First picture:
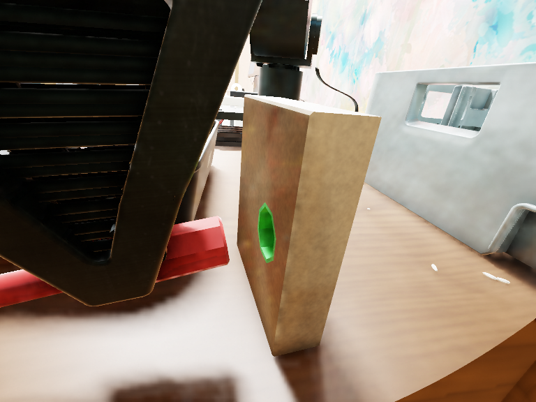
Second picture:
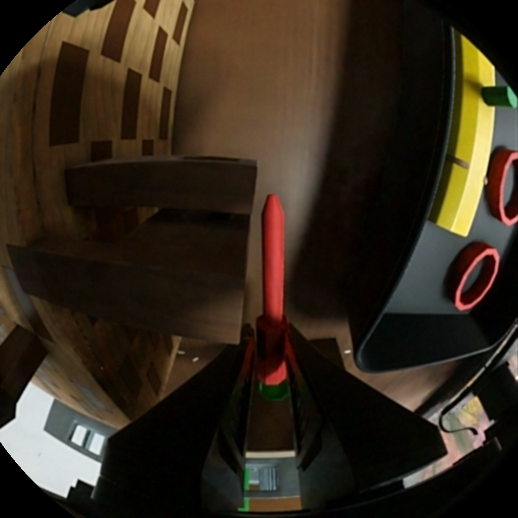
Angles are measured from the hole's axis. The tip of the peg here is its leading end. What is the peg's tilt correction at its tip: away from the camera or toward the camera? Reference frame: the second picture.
The tip needs 10° away from the camera.
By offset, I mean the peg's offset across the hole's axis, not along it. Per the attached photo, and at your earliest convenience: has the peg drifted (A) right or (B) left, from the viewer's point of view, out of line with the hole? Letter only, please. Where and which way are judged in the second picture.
B
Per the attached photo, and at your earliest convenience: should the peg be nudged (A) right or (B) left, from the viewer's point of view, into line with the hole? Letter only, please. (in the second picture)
A
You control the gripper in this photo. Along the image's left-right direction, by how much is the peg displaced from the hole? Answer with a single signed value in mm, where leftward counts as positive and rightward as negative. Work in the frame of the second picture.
+2.1 mm
